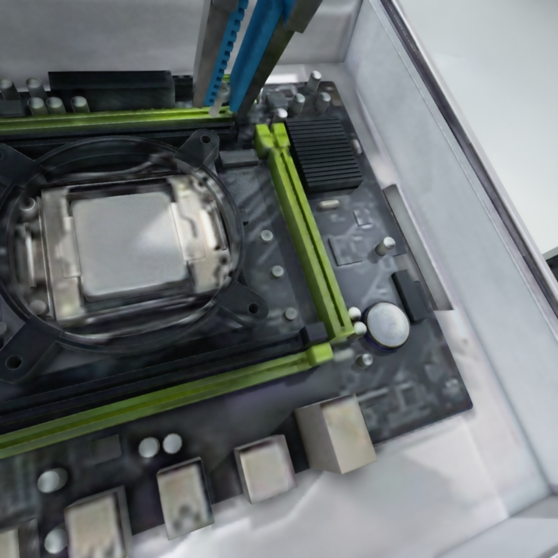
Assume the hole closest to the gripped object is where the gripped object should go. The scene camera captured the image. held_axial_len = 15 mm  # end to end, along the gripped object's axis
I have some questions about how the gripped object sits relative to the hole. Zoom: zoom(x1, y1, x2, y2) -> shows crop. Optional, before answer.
zoom(170, 70, 270, 170)
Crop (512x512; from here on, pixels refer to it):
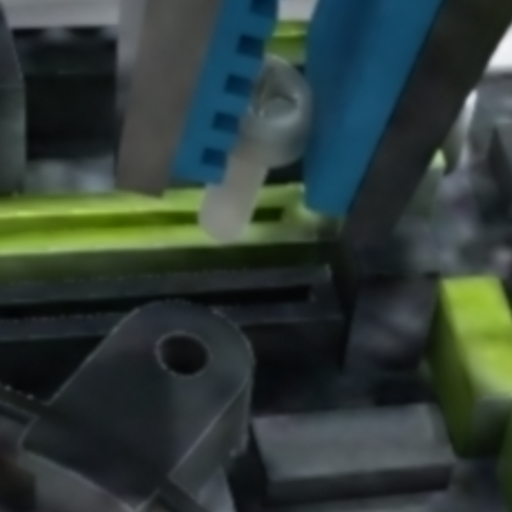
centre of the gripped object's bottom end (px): [221, 224]
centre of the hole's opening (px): [183, 354]
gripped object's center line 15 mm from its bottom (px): [264, 92]
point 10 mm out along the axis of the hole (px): [191, 268]
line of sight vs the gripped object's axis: 40°
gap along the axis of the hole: 12.7 mm
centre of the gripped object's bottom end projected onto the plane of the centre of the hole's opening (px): [209, 335]
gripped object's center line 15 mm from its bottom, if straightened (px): [237, 71]
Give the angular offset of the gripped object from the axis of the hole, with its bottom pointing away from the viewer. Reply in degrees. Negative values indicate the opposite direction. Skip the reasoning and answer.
5
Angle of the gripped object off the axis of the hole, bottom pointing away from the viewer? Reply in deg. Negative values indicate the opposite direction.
5
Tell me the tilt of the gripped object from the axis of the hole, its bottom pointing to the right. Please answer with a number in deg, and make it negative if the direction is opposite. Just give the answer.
-8
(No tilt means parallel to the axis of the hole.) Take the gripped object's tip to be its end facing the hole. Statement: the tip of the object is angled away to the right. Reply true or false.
false
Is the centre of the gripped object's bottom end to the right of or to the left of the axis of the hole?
right
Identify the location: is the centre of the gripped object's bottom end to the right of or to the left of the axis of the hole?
right
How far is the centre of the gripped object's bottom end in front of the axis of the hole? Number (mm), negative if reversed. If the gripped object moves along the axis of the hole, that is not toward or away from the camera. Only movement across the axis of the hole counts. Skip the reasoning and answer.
-2.5
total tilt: 9°
